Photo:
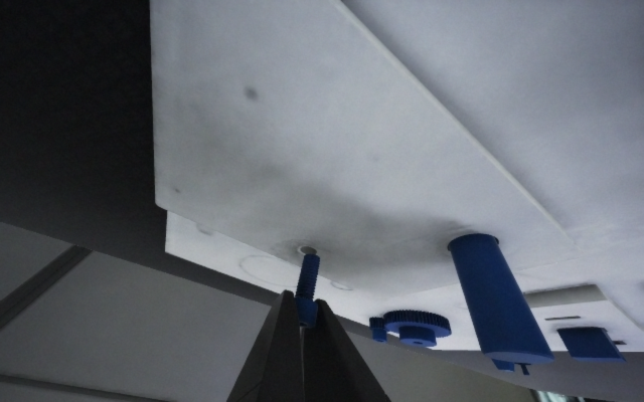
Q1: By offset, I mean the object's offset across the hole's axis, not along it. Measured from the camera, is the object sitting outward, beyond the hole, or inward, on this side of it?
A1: Inward
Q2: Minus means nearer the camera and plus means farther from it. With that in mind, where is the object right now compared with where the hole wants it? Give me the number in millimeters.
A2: -7.8 mm
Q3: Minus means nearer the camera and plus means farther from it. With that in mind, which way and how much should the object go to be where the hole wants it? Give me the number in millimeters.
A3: +7.8 mm
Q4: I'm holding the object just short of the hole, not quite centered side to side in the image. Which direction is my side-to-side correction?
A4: Leftward.
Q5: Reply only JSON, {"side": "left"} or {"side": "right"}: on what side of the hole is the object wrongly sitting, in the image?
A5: {"side": "right"}
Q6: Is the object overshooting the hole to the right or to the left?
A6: right
